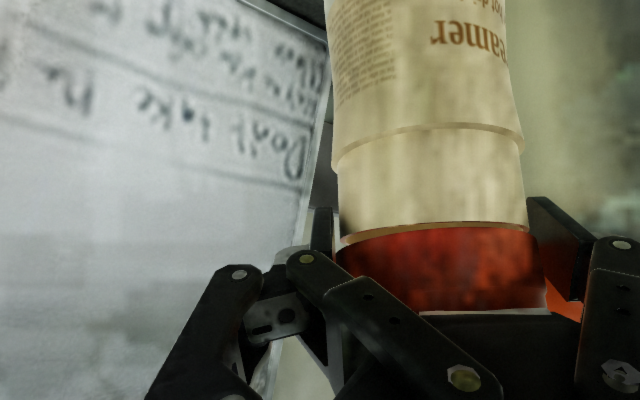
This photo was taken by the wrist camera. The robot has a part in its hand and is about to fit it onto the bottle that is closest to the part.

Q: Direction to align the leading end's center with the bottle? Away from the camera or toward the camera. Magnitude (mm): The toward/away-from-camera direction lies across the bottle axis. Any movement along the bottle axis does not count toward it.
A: Unclear from this view: probably between 9.0 mm toward and 4.0 mm away. I'd look again from closer, or from another side.
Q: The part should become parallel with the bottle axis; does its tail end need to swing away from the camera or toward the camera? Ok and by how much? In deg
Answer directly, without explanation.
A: 5.1° away
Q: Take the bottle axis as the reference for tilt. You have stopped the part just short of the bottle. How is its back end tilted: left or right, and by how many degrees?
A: Right, 1.7°
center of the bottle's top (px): (428, 238)
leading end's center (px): (429, 252)
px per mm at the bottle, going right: 2.7
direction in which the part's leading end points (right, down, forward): [-0.03, -0.94, 0.33]
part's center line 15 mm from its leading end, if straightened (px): (433, 292)
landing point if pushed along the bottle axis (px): (428, 239)
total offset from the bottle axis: 3.8 mm
